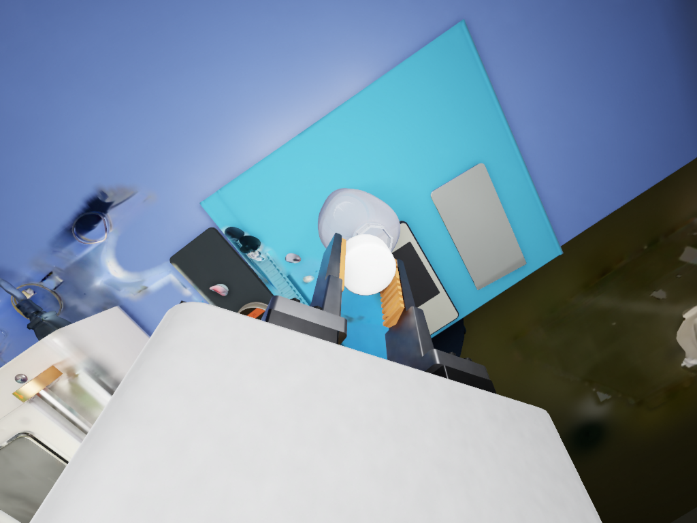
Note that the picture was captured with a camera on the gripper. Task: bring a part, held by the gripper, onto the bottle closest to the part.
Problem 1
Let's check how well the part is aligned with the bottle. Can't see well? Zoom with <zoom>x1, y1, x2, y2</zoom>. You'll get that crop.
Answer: <zoom>310, 210, 420, 320</zoom>
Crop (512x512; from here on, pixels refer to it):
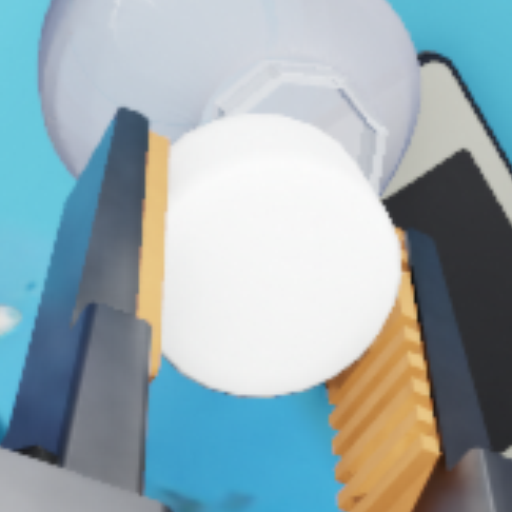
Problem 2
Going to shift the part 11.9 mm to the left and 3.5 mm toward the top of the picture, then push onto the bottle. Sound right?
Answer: No. That move goes the wrong way. Tilt the part's tail end 10 deg toward the top of the picture, pivoting on its leading end. Move the part 11.9 mm to the right and 3.5 mm toward the top of the picture. Then slide it straight on.
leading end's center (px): (249, 227)
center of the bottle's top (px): (302, 157)
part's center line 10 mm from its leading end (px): (262, 263)
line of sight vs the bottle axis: 17 deg
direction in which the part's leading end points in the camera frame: [-0.11, -0.41, 0.90]
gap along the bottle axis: 24.8 mm
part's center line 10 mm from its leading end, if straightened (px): (264, 249)
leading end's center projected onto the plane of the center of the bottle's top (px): (218, 184)
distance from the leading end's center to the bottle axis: 12.4 mm
